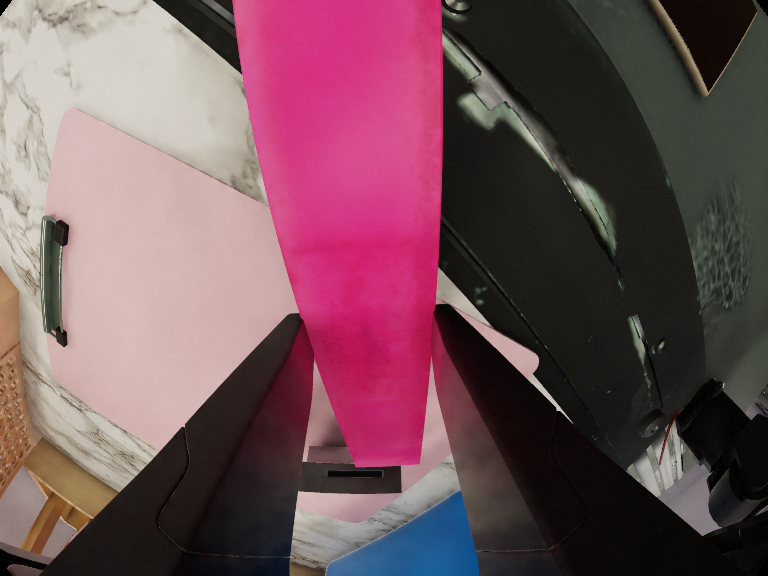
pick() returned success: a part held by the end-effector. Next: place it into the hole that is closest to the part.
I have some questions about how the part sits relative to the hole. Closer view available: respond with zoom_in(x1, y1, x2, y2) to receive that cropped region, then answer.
zoom_in(160, 246, 490, 576)
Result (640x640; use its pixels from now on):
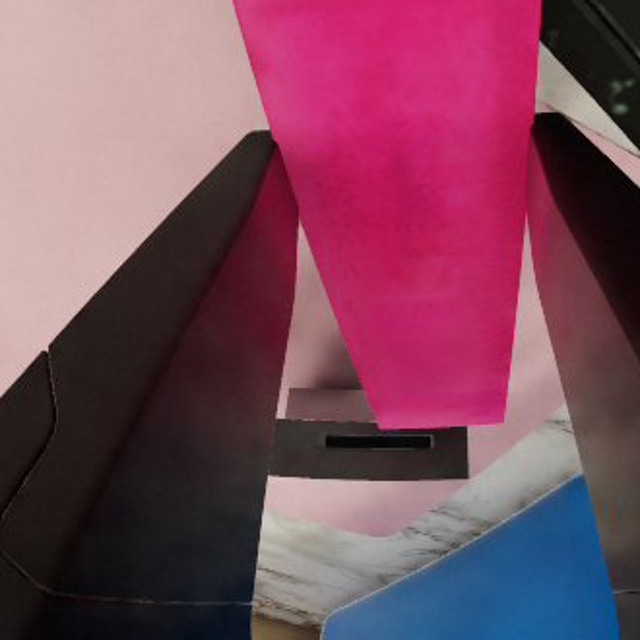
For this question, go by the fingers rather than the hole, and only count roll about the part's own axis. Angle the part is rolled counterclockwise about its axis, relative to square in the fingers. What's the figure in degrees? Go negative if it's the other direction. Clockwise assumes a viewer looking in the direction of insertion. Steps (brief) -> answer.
Across its leading end, its midline runs from (380, 425) to (502, 419)
Square in the fingers, that would run from (380, 426) to (502, 419)
So it's rolled about 0°
Answer: 0
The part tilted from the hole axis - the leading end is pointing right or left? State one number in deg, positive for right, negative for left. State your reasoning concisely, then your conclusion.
Leading end at (441, 423)
50 mm back along its center line: (427, 325)
If it were straight, that would be at (456, 413)
The difference has a component of 27.8 px left
At about 6.41 px/mm, that's 27.8 / 6.41 = 4.3 mm
Its rear end leans asin(4.3 / 50) = 5° that way, so its leading end points right
Answer: 5
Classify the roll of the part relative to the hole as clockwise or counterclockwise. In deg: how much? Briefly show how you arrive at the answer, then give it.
Across its leading end, its midline runs from (380, 425) to (502, 419)
Matched to the hole, that would run from (380, 425) to (502, 420)
So it's rolled about 1° counterclockwise
Answer: Counterclockwise, 1°
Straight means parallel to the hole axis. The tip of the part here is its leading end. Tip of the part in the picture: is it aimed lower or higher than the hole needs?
lower
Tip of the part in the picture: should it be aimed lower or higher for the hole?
higher
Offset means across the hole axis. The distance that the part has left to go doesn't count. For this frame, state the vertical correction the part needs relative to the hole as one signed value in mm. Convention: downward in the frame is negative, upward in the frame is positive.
-4.5 mm
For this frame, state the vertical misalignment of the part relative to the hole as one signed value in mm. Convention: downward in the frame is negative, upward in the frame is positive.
+4.5 mm
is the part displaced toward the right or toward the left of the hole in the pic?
toward the right
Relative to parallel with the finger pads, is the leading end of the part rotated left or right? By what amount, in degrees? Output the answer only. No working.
0°
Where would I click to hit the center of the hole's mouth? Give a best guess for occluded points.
(372, 441)
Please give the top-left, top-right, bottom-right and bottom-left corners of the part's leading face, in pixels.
(380, 421), (502, 415), (503, 423), (380, 430)
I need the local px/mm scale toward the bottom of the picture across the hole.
3.9
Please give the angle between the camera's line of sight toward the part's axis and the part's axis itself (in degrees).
19°
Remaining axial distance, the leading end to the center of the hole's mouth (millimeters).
Hard to tell when looking along the axis: probably 7 to 24 mm. A side view would help.
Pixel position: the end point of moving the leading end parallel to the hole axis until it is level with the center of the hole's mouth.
(439, 425)
